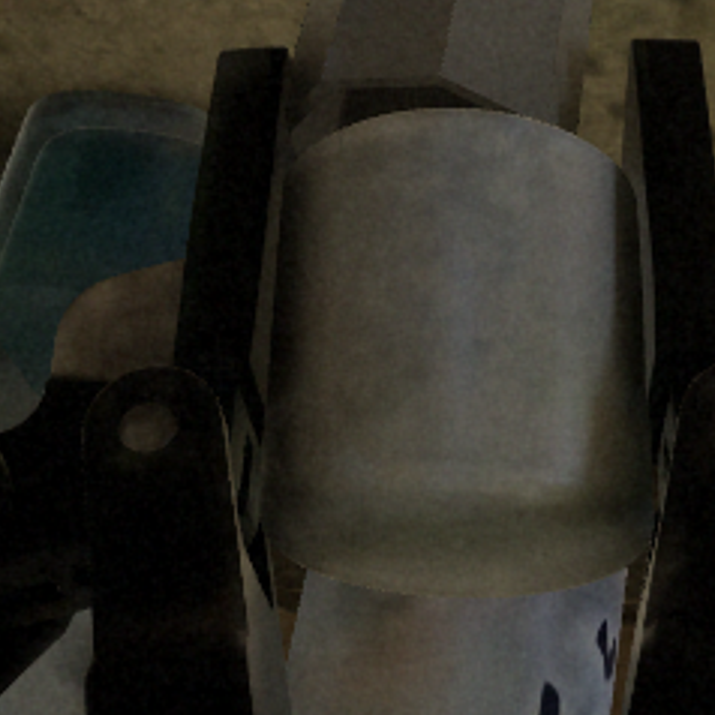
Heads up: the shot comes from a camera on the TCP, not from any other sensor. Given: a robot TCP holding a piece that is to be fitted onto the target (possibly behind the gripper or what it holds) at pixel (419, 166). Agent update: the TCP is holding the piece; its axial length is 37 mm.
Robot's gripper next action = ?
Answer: Swing the piece's tail end 7° left, pivoting on its leading end. Shift the piece 4.5 mm left and 1.5 mm closer to the camera. Then push it straight on.
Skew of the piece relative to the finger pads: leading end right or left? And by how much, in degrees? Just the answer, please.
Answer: 1° right
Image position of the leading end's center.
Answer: [458, 198]
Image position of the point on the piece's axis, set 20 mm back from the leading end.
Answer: [453, 382]
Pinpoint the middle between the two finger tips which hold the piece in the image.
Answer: [460, 99]
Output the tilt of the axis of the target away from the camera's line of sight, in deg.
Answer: 56
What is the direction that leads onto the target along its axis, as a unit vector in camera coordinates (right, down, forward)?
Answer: [0.17, -0.75, 0.64]
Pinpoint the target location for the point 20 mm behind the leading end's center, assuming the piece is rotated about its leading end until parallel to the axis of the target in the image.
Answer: [426, 377]
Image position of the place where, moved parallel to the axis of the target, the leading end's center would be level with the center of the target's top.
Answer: [461, 182]
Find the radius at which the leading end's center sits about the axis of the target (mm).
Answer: 4.7
